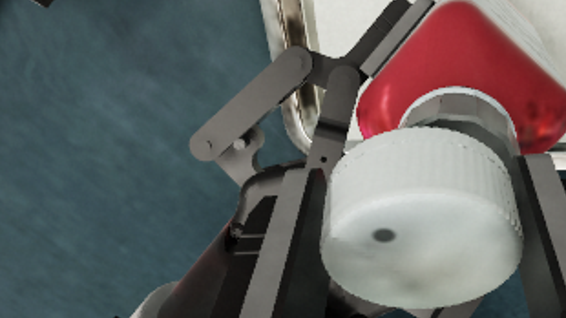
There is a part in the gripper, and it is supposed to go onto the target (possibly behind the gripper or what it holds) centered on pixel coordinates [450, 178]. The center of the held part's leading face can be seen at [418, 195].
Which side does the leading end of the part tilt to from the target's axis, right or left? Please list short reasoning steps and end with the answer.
Leading end at [418, 195]
10 mm back along its center line: [420, 230]
If it were straight, that would be at [412, 219]
The difference has a component of 9.8 px right
At about 4.79 px/mm, that's 9.8 / 4.79 = 2.0 mm
Its tail end leans asin(2.0 / 10) = 12° that way, so its leading end points left
Final answer: Left
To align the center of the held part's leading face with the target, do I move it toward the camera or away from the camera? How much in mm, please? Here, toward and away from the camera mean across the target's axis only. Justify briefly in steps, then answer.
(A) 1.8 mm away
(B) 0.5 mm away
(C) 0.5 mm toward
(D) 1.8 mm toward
Leading end at [418, 195], target at [450, 178]
Gap along the axis ≈ 13.8 mm
Pushed straight on, it lands at [425, 166]
Its miss has a component of 6.2 px toward the camera
Scale that way ≈ 3.47 px/mm
Offset = 6.2 / 3.47 = 1.8 mm
Final answer: A
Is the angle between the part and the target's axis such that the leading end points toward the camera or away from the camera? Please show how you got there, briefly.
If it were straight, the part would be seen about 32° from end-on
It's seen about 48° from end-on
Its tail end leans 48 - 32 = 16° away from the camera, so its leading end points toward the camera
Final answer: Toward
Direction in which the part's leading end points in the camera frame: [0.00, -0.70, 0.72]
